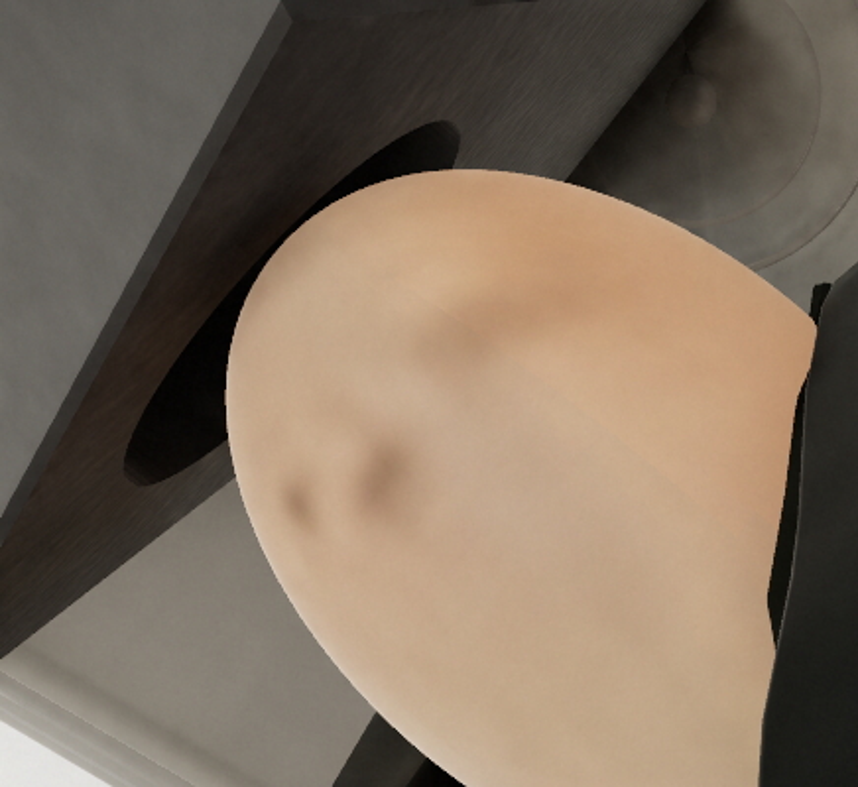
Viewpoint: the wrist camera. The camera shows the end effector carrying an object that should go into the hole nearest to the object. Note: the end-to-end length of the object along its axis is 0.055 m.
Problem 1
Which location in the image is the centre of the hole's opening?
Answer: [304, 308]
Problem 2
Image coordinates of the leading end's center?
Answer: [284, 244]
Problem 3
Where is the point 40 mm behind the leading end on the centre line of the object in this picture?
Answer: [756, 649]
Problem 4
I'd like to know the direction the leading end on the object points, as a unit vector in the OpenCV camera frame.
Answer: [-0.72, -0.65, -0.23]
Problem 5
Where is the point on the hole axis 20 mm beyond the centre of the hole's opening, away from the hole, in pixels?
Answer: [498, 471]
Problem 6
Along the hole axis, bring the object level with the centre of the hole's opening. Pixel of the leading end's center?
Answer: [269, 232]
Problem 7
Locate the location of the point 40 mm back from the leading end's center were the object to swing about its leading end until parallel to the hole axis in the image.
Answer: [786, 673]
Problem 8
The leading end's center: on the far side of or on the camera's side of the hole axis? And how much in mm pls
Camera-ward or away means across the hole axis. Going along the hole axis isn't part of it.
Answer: Camera's side, 20.1 mm
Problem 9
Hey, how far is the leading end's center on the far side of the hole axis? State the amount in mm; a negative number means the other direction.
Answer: -20.1
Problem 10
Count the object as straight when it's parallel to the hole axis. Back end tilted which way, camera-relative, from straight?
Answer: Away from the camera.
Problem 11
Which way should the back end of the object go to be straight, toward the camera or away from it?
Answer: Toward the camera, by 8°.
